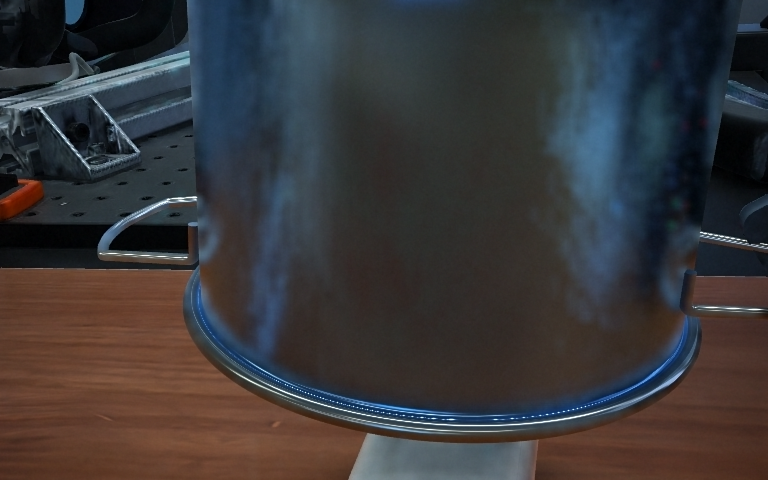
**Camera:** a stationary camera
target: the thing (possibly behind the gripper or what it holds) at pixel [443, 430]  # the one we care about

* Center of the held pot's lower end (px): [437, 299]
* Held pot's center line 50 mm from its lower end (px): [453, 43]
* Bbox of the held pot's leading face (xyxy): [183, 211, 700, 446]
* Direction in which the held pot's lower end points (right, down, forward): [-0.03, 0.92, 0.39]
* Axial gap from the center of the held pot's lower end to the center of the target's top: 34.9 mm
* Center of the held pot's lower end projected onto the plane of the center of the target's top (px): [442, 449]
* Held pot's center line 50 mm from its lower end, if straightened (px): [429, 43]
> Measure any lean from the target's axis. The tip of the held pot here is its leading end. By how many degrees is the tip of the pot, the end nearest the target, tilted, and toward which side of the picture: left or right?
5° to the left
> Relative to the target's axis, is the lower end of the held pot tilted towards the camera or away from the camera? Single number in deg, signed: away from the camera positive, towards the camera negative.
1
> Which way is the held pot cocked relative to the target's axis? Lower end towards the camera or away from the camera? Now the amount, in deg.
Away, 1 degree
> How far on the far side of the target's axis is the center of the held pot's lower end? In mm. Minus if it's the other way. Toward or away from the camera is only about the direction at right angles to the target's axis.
-6.8
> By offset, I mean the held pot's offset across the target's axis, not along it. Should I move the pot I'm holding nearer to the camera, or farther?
I should move it farther.
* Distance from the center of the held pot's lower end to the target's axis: 6.8 mm
